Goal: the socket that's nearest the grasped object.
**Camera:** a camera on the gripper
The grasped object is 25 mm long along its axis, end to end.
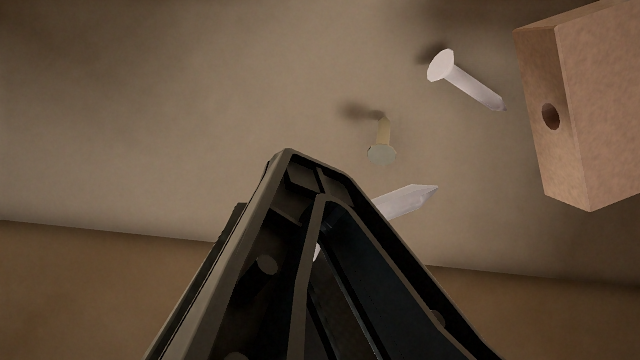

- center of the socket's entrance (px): (550, 116)
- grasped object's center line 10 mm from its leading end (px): (384, 208)
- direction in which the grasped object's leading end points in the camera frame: [0.93, -0.35, 0.11]
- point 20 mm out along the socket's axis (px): (446, 154)
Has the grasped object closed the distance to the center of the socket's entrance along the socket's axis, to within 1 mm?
no
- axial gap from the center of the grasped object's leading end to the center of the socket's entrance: 22.7 mm
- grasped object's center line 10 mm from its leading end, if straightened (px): (384, 207)
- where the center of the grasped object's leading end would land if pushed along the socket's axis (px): (553, 144)
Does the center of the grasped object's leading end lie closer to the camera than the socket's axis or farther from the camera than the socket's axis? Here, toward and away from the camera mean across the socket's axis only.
farther
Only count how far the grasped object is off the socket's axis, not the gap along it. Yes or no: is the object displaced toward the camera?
No
